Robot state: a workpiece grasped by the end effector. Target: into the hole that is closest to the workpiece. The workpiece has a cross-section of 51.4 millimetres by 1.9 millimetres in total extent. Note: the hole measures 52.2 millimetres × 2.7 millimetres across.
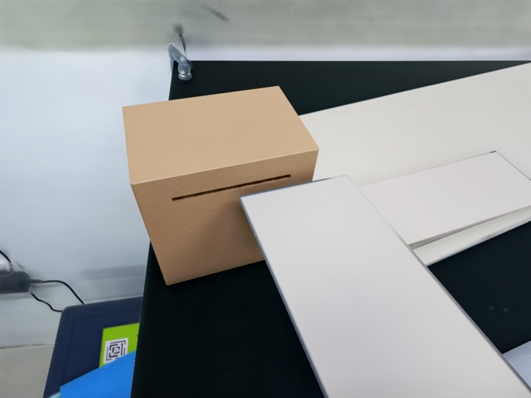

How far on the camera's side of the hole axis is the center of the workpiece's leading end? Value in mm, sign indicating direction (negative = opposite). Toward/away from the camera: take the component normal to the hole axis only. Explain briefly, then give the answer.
Leading end at (294, 185), hole at (233, 187)
Gap along the axis ≈ 4.2 mm
Pushed straight in, it lands at (291, 179)
Its miss has a component of 15.8 px further from the camera
Scale that way ≈ 1.47 px/mm
Offset = 15.8 / 1.47 = 10.7 mm
Final answer: -10.7
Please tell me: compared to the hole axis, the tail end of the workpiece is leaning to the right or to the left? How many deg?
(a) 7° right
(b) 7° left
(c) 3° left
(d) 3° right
d
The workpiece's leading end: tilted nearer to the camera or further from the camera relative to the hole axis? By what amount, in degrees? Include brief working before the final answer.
If it were straight, the workpiece would be seen about 52° from end-on
It's seen about 45° from end-on
Its tail end leans 52 - 45 = 7° nearer to the camera, so its leading end points further from the camera
Final answer: Further, 7°
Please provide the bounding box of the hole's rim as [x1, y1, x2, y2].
[171, 174, 290, 202]
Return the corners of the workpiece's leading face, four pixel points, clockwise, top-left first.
(238, 196), (346, 173), (345, 176), (238, 199)
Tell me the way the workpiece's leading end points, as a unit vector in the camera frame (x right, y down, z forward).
[-0.33, -0.63, 0.71]
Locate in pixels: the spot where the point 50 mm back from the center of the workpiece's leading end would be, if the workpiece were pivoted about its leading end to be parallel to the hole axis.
(346, 284)
